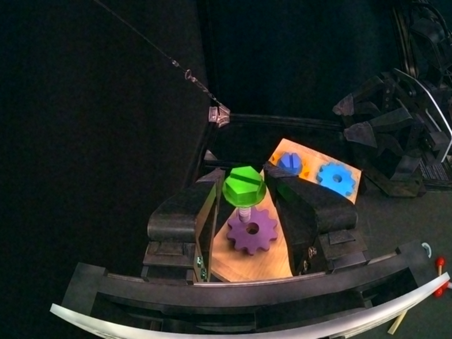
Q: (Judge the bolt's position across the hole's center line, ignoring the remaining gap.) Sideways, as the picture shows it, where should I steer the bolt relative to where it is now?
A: Further right

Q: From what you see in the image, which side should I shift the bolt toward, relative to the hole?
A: The right

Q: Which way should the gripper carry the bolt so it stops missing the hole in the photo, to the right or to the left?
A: It should carry it to the right.

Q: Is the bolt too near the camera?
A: No

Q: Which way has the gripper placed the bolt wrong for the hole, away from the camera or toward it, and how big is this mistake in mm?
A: Away from the camera, 5 mm.

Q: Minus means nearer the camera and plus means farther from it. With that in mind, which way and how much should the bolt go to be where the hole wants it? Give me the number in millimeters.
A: -5 mm

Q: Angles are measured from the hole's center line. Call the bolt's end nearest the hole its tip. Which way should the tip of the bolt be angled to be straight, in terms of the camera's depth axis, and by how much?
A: Away from the camera, 2°

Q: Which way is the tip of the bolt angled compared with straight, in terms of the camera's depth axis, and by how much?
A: Toward the camera, 2°
